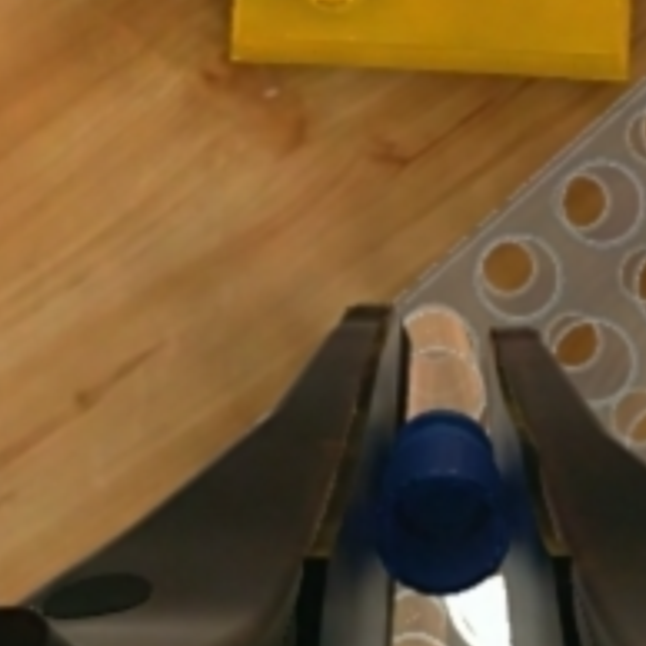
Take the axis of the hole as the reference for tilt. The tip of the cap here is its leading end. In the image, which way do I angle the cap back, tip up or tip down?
Tip down
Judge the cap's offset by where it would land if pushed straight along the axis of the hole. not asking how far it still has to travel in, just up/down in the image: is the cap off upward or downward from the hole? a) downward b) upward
a
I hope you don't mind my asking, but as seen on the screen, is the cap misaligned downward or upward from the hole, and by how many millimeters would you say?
Downward, 1.3 mm
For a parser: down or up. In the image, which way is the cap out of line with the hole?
down
